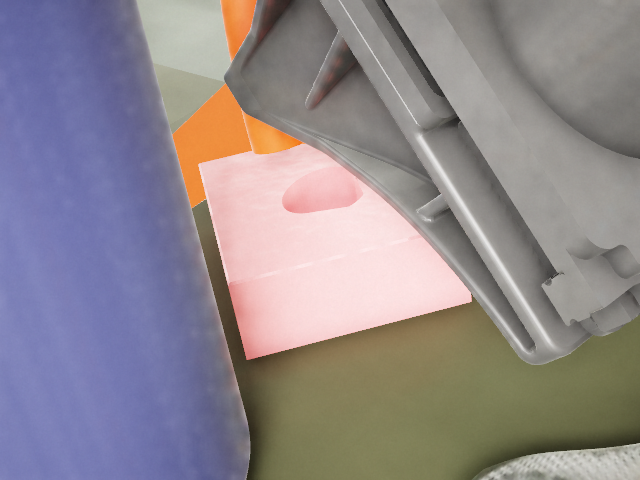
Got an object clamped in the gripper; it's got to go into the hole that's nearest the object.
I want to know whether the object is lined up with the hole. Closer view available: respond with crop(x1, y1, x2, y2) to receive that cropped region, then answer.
crop(180, 50, 390, 260)
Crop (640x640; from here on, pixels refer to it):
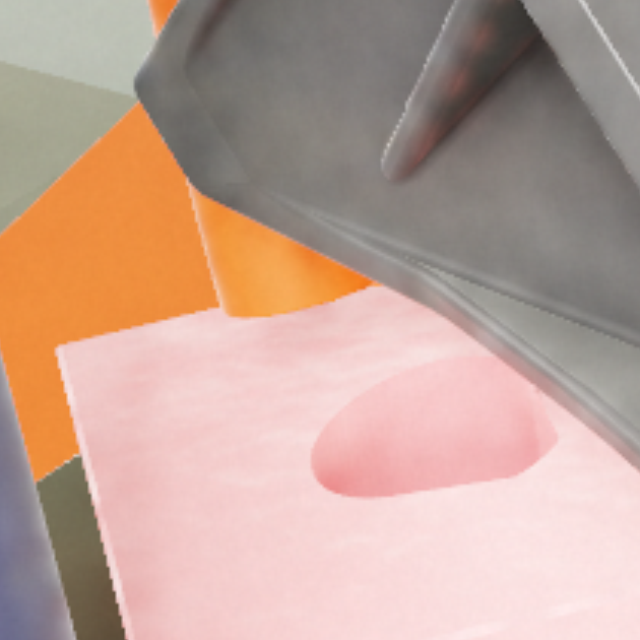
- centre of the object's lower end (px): (333, 278)
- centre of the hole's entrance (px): (431, 427)
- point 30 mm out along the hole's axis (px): (381, 139)
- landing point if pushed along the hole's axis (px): (360, 420)
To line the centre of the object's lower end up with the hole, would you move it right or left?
right
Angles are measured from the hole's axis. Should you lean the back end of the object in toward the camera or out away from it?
toward
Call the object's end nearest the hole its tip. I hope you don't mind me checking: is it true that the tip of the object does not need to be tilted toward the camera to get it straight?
Yes
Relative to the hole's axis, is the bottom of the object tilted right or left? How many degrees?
right, 3°
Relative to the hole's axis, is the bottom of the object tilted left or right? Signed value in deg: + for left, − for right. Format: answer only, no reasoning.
-3
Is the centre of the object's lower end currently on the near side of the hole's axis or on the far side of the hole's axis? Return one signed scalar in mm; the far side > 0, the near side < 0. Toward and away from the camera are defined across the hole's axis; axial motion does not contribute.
+3.6
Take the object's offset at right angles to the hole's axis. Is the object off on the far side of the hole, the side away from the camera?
Yes
